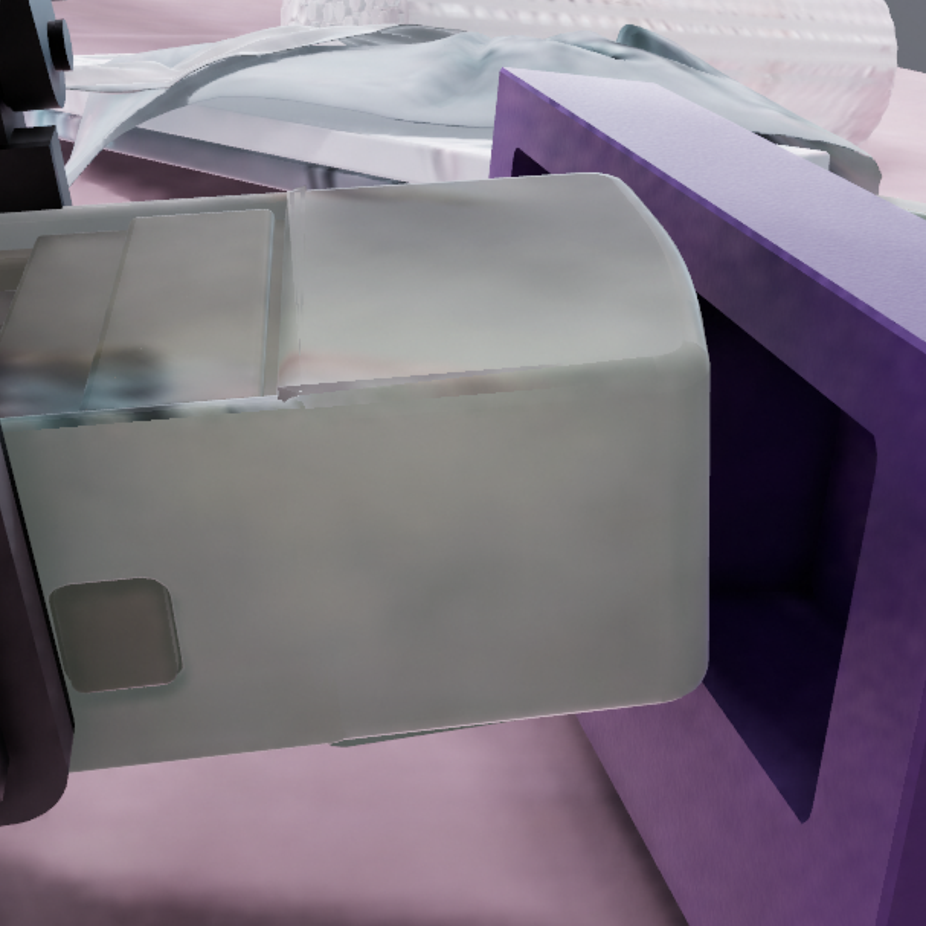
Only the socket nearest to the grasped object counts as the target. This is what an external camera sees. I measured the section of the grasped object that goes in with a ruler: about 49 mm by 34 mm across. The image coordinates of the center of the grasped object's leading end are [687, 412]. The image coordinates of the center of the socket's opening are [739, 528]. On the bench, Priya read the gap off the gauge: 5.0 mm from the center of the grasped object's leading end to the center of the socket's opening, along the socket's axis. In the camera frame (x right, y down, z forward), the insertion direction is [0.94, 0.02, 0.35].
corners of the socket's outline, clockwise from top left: [682, 280], [881, 441], [807, 832], [638, 590]
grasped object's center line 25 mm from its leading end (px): [427, 435]
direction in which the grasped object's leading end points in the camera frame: [0.98, -0.09, 0.16]
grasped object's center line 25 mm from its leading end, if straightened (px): [431, 403]
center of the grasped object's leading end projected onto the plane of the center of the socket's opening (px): [735, 414]

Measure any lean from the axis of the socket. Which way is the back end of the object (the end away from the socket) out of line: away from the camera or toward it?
Away from the camera

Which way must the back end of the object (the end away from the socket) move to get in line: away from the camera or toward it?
Toward it

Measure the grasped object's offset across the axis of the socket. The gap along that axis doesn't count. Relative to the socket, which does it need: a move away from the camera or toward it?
toward

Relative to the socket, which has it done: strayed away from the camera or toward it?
away

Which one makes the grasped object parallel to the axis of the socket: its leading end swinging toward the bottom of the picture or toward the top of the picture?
down

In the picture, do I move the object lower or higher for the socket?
Move it lower in the picture.

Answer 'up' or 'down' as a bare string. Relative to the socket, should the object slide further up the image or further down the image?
down

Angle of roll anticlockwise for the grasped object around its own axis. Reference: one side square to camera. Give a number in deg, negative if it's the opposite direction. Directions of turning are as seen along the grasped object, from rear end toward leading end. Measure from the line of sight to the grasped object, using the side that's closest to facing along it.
-28

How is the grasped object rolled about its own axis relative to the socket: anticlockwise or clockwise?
clockwise
